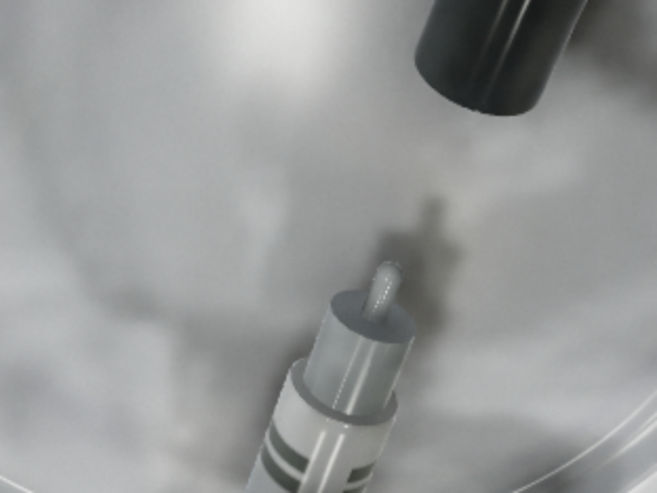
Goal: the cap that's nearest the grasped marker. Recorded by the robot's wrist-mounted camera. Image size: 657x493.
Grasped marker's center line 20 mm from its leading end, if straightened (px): (349, 368)
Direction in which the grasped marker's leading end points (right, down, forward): [0.31, -0.86, -0.41]
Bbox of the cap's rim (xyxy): [416, 35, 538, 115]
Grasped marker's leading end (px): (394, 263)
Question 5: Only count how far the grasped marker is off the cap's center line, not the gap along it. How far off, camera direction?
6 mm too close to the camera.
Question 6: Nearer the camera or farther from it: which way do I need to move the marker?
Farther from it.
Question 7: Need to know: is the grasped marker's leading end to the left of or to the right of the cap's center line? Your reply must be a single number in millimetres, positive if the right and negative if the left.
0
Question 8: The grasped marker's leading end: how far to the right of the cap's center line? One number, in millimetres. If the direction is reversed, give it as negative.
0
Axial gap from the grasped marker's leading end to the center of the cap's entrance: 26 mm
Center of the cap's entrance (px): (477, 73)
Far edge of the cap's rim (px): (490, 43)
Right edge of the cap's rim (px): (537, 99)
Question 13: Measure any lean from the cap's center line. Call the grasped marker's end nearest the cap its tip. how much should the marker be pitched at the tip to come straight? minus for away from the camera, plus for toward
+15°
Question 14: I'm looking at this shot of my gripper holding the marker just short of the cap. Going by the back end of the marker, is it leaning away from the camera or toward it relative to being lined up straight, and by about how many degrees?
Toward the camera, 15°
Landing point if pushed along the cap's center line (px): (465, 98)
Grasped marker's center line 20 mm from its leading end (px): (342, 393)
